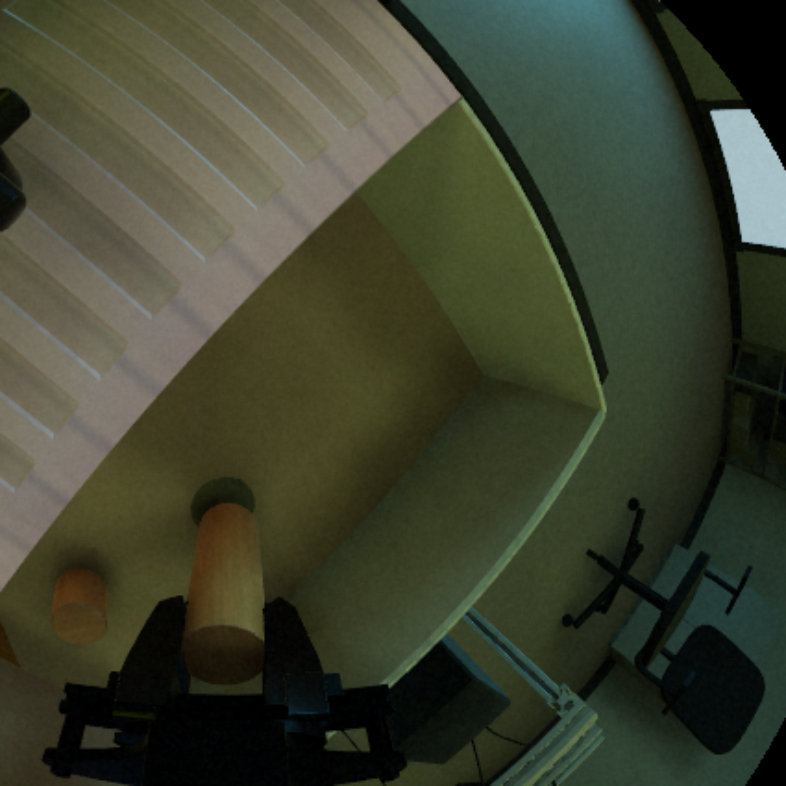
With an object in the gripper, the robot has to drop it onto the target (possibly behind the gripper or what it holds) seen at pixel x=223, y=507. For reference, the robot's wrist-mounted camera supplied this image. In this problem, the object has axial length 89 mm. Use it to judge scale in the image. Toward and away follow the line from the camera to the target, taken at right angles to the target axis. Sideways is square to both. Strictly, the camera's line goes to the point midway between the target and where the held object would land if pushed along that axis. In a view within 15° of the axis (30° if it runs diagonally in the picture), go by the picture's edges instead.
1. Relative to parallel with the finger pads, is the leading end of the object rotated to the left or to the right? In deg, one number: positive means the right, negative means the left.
-0.1
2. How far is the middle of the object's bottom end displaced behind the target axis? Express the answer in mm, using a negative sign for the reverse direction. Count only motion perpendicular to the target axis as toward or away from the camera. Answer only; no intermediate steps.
+6.0
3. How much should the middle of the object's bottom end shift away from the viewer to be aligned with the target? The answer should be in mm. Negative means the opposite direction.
-6.0
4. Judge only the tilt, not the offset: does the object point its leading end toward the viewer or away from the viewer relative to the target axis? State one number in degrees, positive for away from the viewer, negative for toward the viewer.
+7.5
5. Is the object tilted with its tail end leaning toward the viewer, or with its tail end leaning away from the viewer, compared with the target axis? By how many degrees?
7.5° toward
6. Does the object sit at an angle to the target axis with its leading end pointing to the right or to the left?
right
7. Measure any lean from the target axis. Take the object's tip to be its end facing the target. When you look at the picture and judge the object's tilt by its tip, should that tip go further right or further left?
The tip should go further left.
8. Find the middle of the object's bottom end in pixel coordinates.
(228, 528)
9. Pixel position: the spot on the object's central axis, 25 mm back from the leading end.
(227, 555)
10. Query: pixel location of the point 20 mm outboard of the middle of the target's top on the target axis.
(233, 526)
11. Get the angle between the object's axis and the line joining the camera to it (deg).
28.5
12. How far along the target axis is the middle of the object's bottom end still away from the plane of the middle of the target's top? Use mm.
10.8 mm
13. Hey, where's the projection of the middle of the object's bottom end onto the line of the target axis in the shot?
(228, 517)
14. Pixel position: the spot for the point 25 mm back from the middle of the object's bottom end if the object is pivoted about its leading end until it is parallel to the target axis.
(242, 555)
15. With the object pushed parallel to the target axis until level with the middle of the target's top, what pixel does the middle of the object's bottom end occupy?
(223, 518)
